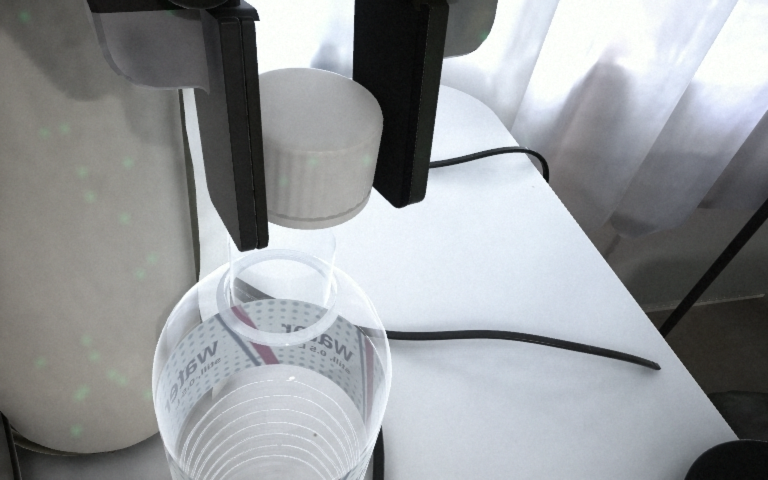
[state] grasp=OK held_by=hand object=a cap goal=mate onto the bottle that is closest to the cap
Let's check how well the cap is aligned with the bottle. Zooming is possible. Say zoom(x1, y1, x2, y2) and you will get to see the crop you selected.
zoom(140, 50, 460, 370)
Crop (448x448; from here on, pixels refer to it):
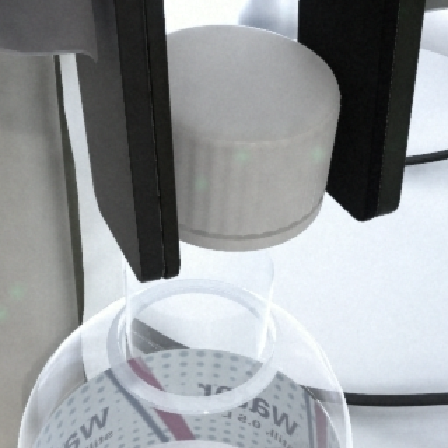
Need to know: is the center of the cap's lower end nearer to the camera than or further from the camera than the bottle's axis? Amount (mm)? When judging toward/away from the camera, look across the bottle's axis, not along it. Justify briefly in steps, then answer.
Bottom at (230, 182), bottle at (201, 265)
Gap along the axis ≈ 11.9 mm
Pushed straight on, it lands at (225, 243)
Its miss has a component of 23.3 px further from the camera
Scale that way ≈ 4.42 px/mm
Offset = 23.3 / 4.42 = 5.3 mm
Final answer: Further, 5.3 mm
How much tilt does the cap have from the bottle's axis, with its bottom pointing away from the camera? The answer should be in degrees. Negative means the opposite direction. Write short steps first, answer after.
If it were straight, the cap would be seen about 53° from end-on
It's seen about 49° from end-on
Its rear end leans 53 - 49 = 4° nearer to the camera, so its bottom points further from the camera
Final answer: 4
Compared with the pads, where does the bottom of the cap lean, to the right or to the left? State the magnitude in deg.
0 degrees
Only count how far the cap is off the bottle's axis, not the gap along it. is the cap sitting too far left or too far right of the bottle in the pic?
too far right
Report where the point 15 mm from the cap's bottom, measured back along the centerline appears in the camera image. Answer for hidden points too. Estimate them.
(236, 96)
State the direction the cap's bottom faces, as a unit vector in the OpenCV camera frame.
[-0.17, 0.67, 0.72]
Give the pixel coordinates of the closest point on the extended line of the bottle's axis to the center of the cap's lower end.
(204, 203)
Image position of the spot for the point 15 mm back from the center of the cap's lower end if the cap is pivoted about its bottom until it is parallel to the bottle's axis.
(237, 91)
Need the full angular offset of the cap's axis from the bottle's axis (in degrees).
4 degrees
